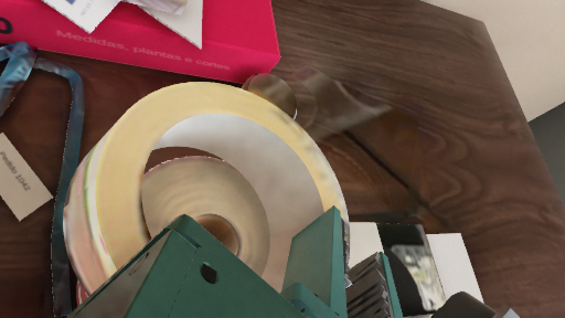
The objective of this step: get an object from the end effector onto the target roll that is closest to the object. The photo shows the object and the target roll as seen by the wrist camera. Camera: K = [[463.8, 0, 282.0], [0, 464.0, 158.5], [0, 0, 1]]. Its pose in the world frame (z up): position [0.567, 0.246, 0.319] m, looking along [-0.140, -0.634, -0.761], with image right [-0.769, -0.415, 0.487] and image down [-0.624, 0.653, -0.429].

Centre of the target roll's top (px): x=213, y=239
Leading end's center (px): x=196, y=225
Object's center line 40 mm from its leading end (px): x=245, y=200
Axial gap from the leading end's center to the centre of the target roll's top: 0.0163 m
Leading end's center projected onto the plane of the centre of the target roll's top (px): x=184, y=236
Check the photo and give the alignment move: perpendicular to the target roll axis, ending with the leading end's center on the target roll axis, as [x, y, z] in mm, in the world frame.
[-12.5, -7.9, 0.0]
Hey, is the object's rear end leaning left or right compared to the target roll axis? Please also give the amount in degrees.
Right, 9°
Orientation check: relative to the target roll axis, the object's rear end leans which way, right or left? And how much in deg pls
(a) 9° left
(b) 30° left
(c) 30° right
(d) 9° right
d
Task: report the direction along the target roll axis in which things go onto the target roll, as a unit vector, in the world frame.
[0.00, 0.00, -1.00]
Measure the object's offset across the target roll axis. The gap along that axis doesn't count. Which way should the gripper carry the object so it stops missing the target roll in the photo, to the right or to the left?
It should carry it to the right.
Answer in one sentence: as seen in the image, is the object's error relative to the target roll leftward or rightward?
Its error is leftward.
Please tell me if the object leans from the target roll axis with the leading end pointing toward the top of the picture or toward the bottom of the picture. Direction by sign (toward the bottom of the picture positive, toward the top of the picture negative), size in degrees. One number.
-3
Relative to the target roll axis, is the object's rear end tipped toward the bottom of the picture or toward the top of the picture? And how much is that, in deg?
Down, 3°
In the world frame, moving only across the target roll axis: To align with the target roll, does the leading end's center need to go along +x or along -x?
-x
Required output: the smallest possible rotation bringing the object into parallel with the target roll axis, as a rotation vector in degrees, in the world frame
[-2, 9, 0]
